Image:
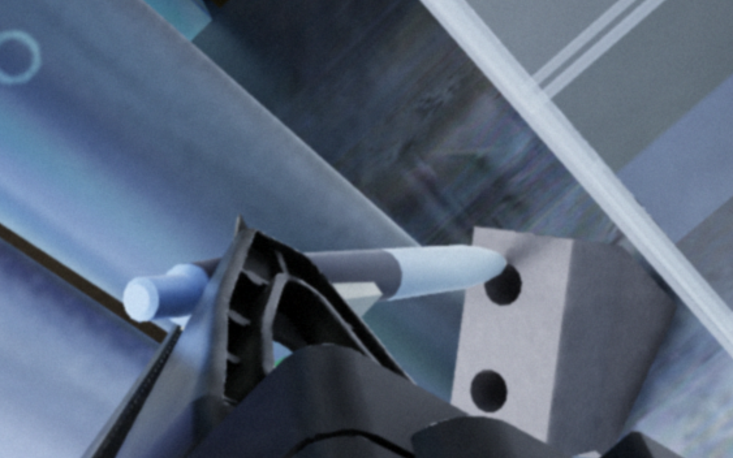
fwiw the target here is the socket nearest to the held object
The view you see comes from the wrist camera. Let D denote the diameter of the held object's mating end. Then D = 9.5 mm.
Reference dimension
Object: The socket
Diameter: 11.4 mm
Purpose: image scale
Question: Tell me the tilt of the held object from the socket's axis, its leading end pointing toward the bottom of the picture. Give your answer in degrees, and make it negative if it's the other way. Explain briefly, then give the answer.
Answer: Leading end at (502, 262)
50 mm back along its center line: (424, 270)
If it were straight, that would be at (391, 253)
The difference has a component of 14.4 px toward the bottom of the picture
At about 4.5 px/mm, that's 14.4 / 4.5 = 3.2 mm
Its back end leans asin(3.2 / 50) = 4° that way, so its leading end points toward the top of the picture
Answer: -4
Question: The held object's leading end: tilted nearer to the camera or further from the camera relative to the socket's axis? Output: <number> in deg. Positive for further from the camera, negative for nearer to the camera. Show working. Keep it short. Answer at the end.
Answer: If it were straight, the held object would be seen about 30° from end-on
It's seen about 20° from end-on
Its back end leans 30 - 20 = 10° nearer to the camera, so its leading end points further from the camera
Answer: 10
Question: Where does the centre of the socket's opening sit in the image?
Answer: (502, 284)
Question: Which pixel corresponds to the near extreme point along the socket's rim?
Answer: (521, 285)
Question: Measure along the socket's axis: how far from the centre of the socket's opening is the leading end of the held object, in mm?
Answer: 1.0 mm
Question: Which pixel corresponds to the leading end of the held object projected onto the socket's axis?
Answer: (501, 284)
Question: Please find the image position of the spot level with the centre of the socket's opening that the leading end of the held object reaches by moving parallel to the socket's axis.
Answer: (504, 263)
